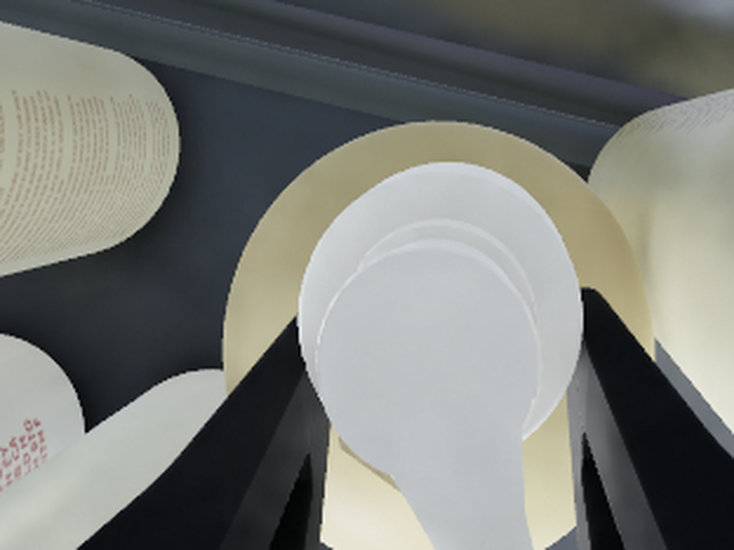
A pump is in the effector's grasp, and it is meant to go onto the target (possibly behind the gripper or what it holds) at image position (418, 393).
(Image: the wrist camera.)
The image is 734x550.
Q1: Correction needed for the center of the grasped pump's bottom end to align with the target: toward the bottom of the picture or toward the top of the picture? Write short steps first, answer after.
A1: Leading end at [448, 285], target at [418, 393]
Gap along the axis ≈ 10.4 mm
Pushed straight on, it lands at [452, 274]
Its miss has a component of 118.9 px toward the top of the picture
Scale that way ≈ 8.04 px/mm
Offset = 118.9 / 8.04 = 14.8 mm
Answer: Down
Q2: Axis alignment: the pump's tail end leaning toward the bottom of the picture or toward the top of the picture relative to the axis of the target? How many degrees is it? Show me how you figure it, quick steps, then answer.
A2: Leading end at [448, 285]
30 mm back along its center line: [433, 338]
If it were straight, that would be at [428, 332]
The difference has a component of 5.1 px toward the bottom of the picture
At about 11.69 px/mm, that's 5.1 / 11.69 = 0.4 mm
Its tail end leans asin(0.4 / 30) = 1° that way, so its leading end points toward the top of the picture
Answer: Down, 1 degree
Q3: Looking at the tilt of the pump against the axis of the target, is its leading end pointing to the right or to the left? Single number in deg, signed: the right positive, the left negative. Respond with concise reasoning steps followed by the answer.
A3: Leading end at [448, 285]
30 mm back along its center line: [433, 338]
If it were straight, that would be at [428, 332]
The difference has a component of 5.4 px to the right
At about 11.14 px/mm, that's 5.4 / 11.14 = 0.5 mm
Its tail end leans asin(0.5 / 30) = 1° that way, so its leading end points to the left
Answer: -1
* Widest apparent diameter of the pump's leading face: 252 px
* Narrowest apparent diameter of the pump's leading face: 242 px
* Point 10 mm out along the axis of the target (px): [410, 414]
